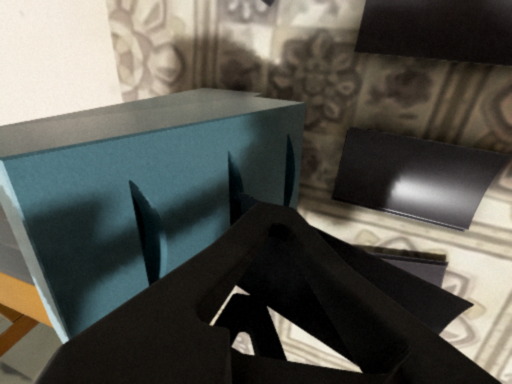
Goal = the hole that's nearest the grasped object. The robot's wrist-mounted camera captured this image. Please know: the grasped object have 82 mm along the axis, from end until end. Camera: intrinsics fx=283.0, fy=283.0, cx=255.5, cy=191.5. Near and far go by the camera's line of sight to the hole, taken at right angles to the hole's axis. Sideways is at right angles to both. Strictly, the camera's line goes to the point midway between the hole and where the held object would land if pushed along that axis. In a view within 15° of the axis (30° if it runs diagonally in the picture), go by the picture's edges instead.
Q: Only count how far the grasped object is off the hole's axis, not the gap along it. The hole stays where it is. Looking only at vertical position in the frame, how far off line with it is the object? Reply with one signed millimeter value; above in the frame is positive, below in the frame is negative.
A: -12.9 mm

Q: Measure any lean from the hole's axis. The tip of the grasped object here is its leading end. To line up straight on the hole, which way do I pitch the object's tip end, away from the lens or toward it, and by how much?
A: Away from the lens, 12°

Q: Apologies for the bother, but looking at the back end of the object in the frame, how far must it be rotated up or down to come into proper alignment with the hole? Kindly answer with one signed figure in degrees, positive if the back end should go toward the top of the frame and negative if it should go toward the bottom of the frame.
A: +2°
